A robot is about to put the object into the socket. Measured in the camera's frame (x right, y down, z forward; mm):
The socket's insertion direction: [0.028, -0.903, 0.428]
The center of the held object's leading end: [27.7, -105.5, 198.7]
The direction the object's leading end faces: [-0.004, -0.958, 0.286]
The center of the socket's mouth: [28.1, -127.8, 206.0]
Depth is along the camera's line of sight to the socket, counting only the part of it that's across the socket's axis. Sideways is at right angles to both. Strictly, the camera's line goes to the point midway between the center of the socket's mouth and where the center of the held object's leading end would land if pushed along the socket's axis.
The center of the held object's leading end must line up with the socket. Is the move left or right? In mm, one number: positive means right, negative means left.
0.2

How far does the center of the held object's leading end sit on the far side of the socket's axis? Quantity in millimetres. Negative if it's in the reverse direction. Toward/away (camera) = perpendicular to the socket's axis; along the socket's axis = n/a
2.9

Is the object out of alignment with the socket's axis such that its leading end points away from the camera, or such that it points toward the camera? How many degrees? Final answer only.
Toward, 8.9°
